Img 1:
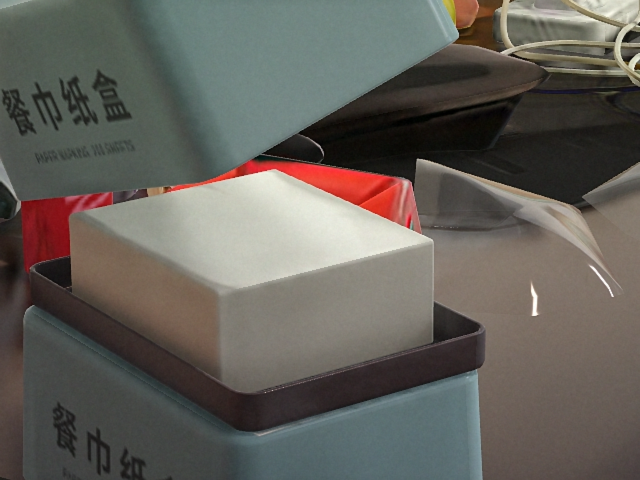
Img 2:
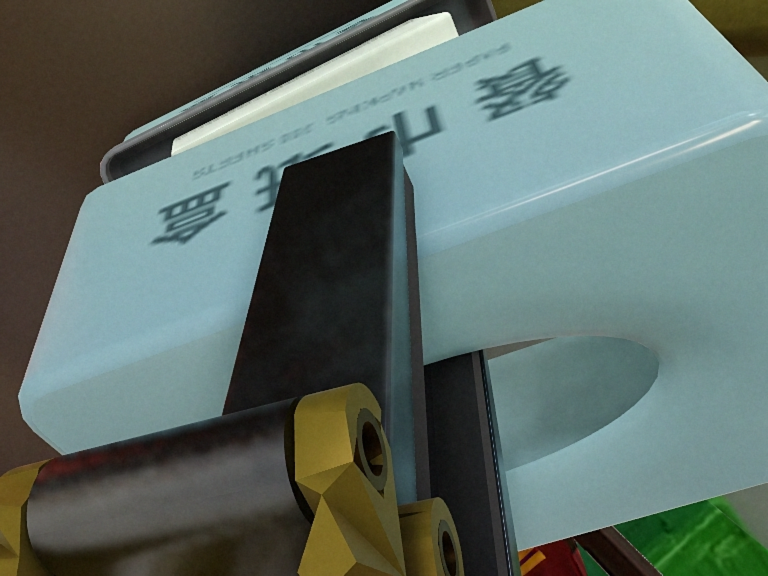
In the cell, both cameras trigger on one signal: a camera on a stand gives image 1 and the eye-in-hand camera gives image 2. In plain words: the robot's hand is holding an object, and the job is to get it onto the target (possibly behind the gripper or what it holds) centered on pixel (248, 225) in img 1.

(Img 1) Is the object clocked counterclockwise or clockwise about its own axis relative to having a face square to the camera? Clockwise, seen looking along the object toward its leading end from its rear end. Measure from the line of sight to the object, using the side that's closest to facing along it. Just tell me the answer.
Counterclockwise

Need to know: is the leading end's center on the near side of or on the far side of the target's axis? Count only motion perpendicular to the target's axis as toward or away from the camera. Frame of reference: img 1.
Near side

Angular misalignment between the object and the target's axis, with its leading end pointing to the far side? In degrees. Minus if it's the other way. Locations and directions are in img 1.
-6.9

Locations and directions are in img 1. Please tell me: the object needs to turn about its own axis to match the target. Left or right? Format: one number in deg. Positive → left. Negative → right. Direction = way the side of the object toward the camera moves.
0.3

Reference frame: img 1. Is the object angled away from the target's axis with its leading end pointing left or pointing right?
Right

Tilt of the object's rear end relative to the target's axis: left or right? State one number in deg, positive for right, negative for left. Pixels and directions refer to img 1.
-23.6

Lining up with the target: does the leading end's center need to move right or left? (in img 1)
Right

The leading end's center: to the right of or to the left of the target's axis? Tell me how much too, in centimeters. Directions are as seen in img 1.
0.61 cm left
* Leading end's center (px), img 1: (229, 121)
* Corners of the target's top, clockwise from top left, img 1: (66, 212), (275, 167), (436, 238), (216, 293)
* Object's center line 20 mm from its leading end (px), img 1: (205, 70)
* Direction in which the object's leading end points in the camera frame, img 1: [0.41, 0.89, 0.21]
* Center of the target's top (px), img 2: (373, 205)
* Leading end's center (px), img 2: (417, 251)
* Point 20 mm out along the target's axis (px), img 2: (388, 216)
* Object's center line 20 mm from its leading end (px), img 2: (426, 295)
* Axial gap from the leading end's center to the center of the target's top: 4.03 cm
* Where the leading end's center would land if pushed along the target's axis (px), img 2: (381, 223)
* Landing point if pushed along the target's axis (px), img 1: (231, 229)
